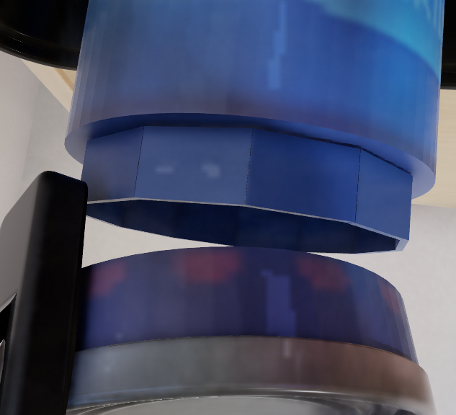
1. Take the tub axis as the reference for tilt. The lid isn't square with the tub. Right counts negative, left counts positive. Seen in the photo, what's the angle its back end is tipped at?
-9°
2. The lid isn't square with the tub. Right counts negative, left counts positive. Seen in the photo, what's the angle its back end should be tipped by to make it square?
9°
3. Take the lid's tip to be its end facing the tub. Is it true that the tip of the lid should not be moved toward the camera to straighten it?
No
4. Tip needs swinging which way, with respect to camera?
Toward the camera.
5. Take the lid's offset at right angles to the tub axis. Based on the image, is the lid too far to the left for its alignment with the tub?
Yes
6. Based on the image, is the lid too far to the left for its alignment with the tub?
Yes
